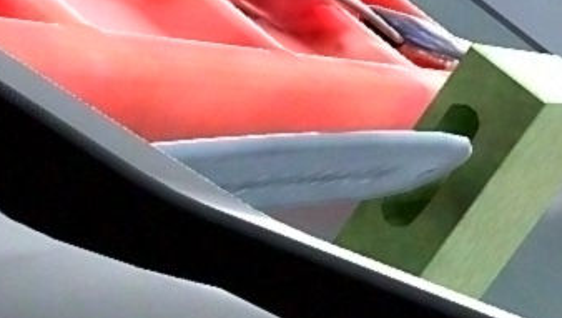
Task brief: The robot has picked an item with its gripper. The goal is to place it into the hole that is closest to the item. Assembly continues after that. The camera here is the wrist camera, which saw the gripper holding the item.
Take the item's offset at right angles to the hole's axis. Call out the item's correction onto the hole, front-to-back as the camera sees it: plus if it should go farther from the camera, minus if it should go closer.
+3.3 mm
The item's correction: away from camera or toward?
Away from the camera.
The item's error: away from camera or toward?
Toward the camera.
